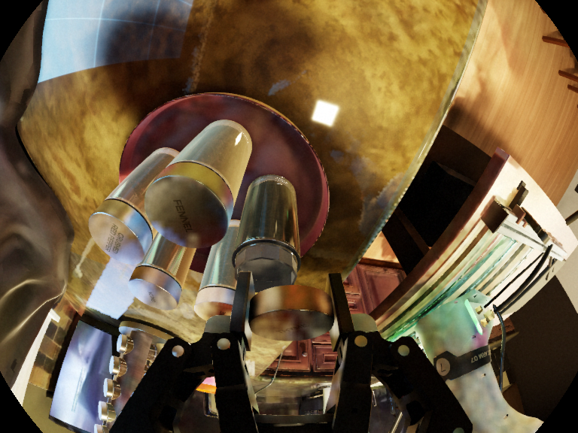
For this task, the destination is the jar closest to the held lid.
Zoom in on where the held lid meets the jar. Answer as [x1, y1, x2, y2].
[180, 190, 360, 370]
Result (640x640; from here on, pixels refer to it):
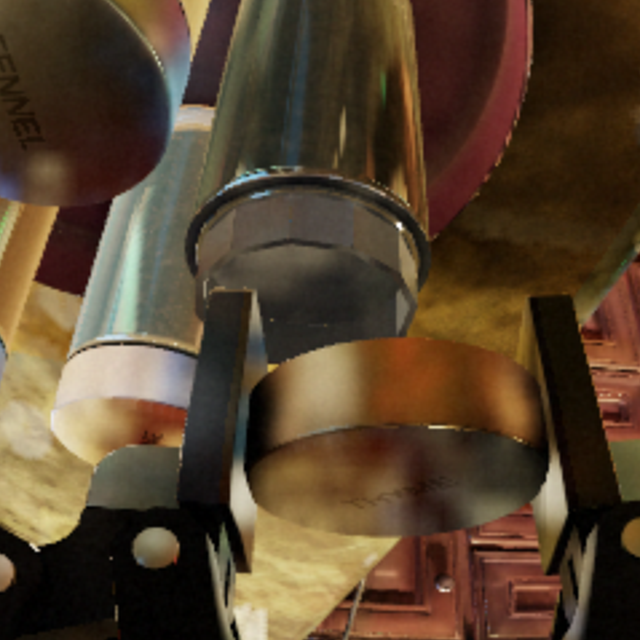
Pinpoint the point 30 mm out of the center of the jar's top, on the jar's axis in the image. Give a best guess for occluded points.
(294, 475)
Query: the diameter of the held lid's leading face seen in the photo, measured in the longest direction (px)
295
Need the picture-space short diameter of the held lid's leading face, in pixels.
131
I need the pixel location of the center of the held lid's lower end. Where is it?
(395, 413)
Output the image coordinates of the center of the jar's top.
(303, 311)
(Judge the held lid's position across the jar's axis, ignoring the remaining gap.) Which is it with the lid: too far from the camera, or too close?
Too close to the camera, 3.1 mm.
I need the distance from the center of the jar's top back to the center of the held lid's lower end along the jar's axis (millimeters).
20.7
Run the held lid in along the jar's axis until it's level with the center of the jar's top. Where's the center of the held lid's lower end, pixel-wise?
(392, 302)
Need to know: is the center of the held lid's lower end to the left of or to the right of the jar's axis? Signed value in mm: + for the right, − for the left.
14.5
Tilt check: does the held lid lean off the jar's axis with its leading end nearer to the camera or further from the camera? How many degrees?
2 degrees nearer
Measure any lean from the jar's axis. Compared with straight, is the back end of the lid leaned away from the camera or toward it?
Away from the camera
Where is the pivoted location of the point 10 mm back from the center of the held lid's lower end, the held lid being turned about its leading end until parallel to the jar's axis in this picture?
(396, 473)
